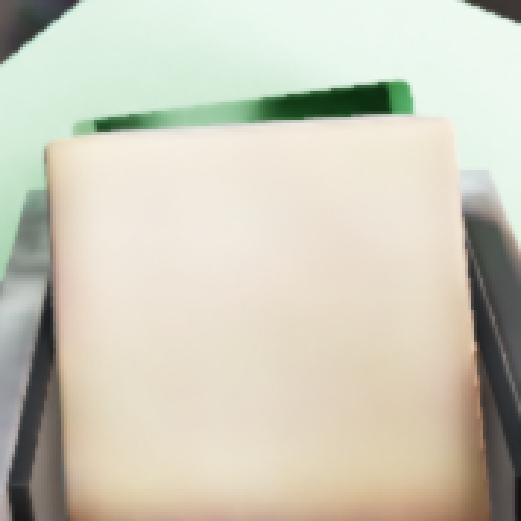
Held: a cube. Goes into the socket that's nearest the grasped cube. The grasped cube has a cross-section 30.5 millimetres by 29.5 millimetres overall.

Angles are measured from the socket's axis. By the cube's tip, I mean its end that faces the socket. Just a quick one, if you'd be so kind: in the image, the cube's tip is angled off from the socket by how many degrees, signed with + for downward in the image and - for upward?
+7.8°

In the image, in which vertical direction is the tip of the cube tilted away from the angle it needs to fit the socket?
Down

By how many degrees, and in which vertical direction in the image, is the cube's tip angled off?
7.8° down

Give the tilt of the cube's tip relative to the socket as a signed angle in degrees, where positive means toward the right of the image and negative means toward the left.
+1.7°

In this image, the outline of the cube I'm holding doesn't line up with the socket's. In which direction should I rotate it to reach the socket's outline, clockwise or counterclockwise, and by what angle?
Counterclockwise, 3.8°.
